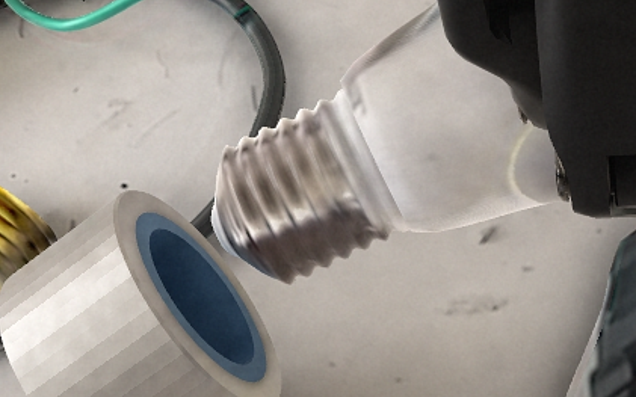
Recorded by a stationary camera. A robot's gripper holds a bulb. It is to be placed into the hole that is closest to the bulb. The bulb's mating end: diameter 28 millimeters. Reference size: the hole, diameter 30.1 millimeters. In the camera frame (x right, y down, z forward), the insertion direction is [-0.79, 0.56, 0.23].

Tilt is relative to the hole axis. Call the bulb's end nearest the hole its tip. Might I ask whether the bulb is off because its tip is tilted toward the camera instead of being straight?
Yes
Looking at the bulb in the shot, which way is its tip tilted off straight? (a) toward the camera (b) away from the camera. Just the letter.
a
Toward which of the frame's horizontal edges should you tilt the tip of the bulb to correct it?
Toward the bottom edge
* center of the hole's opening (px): [203, 295]
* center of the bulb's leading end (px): [219, 234]
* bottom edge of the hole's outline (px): [251, 362]
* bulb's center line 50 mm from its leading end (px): [472, 114]
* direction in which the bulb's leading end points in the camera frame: [-0.90, 0.42, 0.11]
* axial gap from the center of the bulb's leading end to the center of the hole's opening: 10 mm
